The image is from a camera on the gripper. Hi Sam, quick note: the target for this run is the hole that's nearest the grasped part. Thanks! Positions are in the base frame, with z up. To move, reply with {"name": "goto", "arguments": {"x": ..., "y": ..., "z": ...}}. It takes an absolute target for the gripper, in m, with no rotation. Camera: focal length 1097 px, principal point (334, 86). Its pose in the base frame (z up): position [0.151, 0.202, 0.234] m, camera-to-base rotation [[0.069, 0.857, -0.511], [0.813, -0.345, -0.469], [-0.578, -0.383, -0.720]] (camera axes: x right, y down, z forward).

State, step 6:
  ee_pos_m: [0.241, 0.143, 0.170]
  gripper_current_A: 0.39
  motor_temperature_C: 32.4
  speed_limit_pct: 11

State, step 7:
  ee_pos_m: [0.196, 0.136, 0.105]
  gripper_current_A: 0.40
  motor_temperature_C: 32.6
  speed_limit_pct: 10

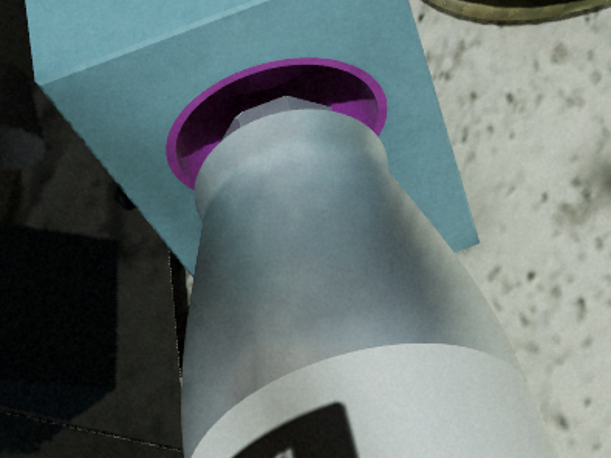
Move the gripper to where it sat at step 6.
{"name": "goto", "arguments": {"x": 0.241, "y": 0.143, "z": 0.170}}

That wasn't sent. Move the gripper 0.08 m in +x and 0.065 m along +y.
{"name": "goto", "arguments": {"x": 0.276, "y": 0.201, "z": 0.105}}

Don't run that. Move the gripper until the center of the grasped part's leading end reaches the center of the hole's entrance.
{"name": "goto", "arguments": {"x": 0.191, "y": 0.133, "z": 0.101}}
